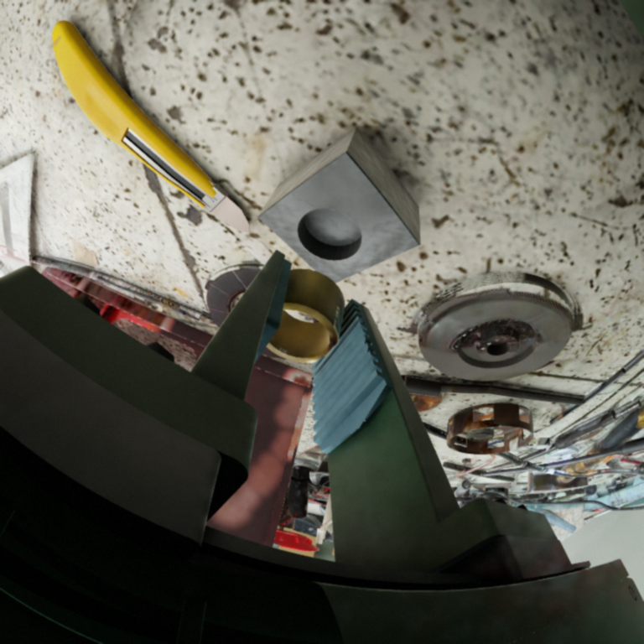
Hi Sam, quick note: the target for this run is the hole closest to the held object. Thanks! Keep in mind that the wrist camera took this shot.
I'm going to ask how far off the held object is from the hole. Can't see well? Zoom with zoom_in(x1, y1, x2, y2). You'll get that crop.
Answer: zoom_in(190, 170, 440, 420)
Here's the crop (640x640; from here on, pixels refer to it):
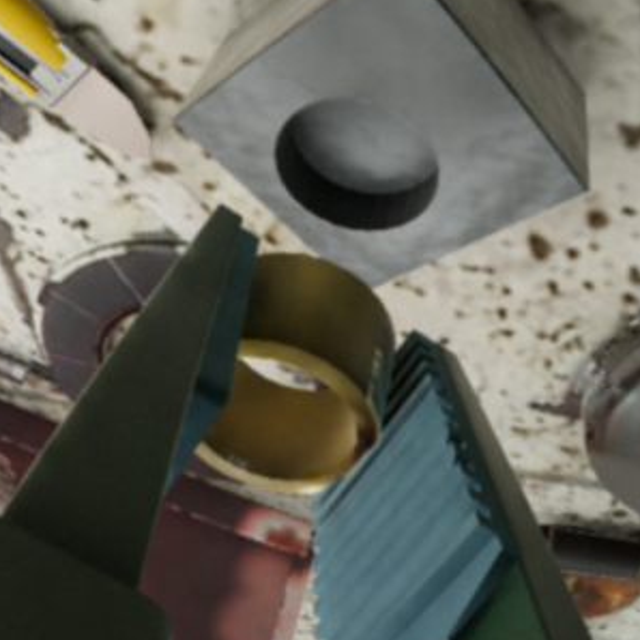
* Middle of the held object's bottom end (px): (299, 333)
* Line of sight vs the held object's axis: 41°
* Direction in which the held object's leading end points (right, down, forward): [0.17, -0.68, 0.71]
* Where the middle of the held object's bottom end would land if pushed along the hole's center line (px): (352, 168)
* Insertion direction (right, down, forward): [0.20, -0.78, 0.59]

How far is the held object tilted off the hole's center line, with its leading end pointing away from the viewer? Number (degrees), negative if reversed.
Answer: 9

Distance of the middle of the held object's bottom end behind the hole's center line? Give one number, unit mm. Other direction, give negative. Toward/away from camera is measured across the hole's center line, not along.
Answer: 0.3
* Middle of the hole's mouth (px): (356, 167)
